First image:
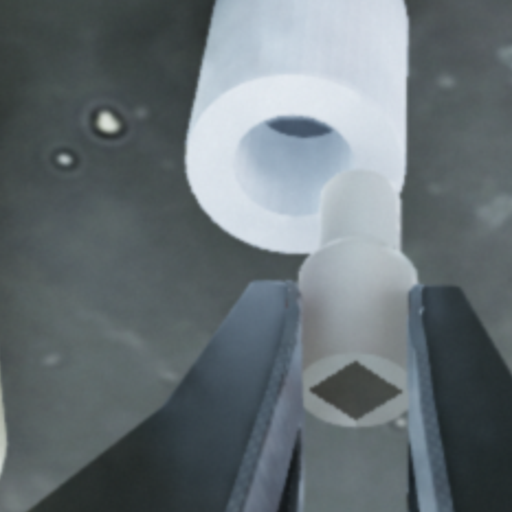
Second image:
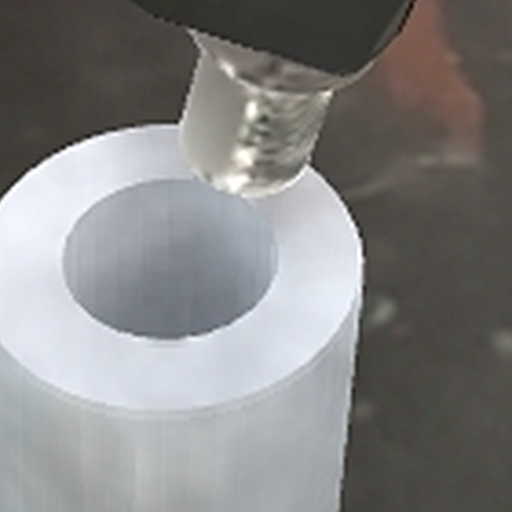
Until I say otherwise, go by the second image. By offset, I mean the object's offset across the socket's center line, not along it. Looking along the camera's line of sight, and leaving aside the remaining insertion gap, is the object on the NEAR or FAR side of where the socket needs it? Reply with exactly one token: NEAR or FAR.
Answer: FAR

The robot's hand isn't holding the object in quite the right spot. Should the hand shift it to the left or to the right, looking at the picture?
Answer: It should shift it to the left.

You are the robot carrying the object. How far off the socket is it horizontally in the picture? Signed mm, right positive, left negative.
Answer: +4 mm

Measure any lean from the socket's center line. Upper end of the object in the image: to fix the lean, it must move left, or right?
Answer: left

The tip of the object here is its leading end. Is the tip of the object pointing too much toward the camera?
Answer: No
